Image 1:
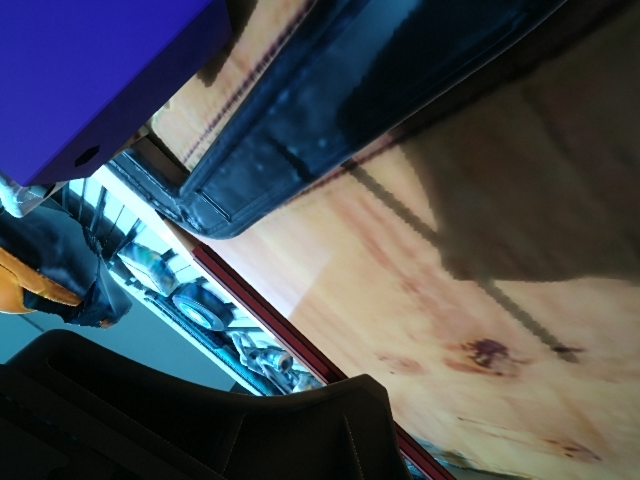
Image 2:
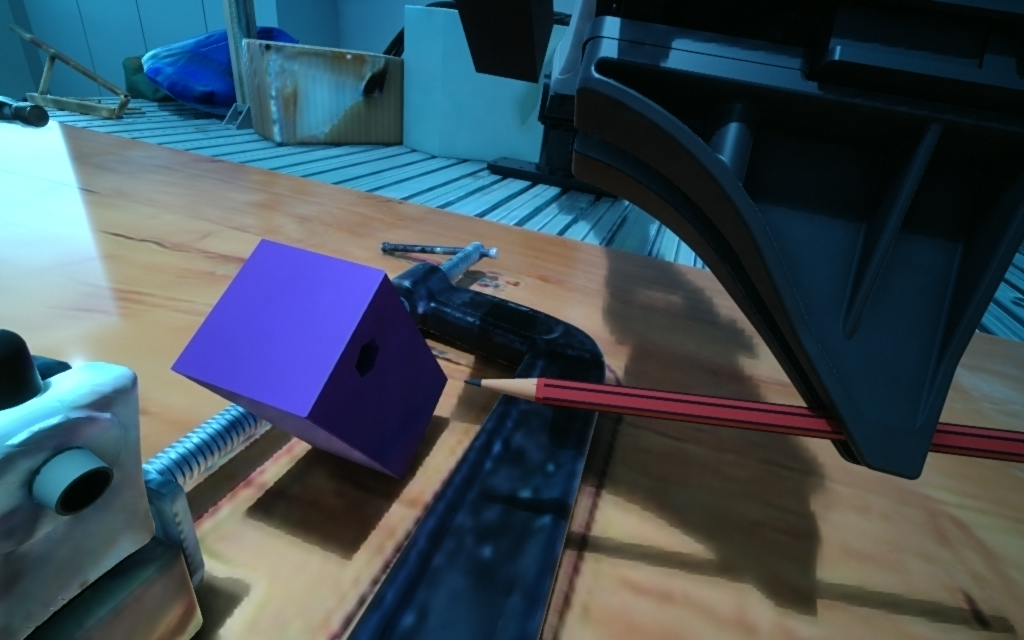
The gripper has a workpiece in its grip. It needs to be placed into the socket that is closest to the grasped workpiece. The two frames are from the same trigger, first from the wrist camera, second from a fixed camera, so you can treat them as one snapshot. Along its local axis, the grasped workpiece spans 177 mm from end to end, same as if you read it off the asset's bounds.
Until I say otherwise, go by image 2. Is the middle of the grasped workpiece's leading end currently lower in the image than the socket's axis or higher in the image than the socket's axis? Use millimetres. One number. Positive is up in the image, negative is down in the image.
+1.5
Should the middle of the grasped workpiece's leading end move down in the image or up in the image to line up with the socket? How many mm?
down, 1.5 mm
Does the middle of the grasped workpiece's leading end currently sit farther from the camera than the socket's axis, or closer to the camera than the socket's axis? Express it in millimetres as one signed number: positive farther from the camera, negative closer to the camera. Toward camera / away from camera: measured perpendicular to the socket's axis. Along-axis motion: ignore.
+3.4
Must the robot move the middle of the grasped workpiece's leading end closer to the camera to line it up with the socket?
yes
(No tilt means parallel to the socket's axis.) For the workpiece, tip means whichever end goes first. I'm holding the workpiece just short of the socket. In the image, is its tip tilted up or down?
Down
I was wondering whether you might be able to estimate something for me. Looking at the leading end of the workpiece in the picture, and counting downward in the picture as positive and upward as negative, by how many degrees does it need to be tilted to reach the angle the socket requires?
-10°
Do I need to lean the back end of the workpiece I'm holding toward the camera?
Yes.
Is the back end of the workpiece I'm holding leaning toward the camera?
No.
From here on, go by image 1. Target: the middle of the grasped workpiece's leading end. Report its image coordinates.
(155, 209)
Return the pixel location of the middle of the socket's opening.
(87, 156)
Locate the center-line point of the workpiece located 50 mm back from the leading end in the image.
(256, 304)
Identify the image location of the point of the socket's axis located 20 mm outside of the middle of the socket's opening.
(133, 198)
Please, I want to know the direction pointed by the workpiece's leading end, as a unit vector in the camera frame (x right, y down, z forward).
[-0.71, -0.70, -0.08]
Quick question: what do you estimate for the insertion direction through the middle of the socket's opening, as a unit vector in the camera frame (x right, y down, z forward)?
[-0.67, -0.69, -0.27]
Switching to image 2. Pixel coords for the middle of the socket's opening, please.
(367, 357)
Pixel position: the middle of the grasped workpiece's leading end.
(463, 381)
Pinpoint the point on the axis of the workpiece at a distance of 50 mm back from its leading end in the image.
(650, 403)
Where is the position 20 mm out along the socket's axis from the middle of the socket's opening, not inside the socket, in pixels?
(431, 377)
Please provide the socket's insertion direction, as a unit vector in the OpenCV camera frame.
[-0.94, -0.25, 0.24]
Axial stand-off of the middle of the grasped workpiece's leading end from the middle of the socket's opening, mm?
27.9 mm
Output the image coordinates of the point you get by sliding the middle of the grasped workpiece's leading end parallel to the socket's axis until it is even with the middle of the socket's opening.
(375, 353)
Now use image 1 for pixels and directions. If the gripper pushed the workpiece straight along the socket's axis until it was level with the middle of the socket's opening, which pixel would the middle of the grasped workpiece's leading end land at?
(89, 150)
